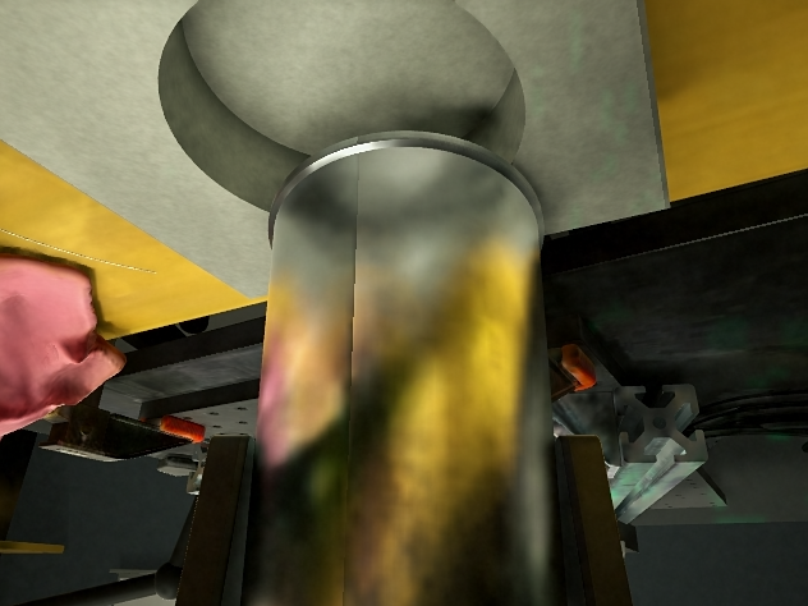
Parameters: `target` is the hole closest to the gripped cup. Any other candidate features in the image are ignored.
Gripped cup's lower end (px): [406, 241]
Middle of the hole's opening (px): [345, 133]
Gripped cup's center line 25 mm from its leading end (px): [405, 328]
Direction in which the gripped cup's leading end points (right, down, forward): [0.01, -0.82, 0.58]
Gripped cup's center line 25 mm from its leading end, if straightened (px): [403, 337]
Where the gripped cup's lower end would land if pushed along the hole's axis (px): [406, 220]
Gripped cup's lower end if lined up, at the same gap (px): [343, 157]
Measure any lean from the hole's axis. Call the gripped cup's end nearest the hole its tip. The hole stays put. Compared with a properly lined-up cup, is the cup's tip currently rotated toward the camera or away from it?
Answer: The tip is rotated 10° away from the camera.
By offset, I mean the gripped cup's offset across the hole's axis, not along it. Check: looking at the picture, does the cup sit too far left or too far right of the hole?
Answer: Too far right
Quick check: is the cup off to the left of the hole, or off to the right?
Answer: It's off to the right.
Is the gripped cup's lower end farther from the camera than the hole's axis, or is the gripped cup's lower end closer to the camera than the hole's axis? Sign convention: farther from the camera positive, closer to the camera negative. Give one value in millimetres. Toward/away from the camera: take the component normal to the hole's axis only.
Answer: 29
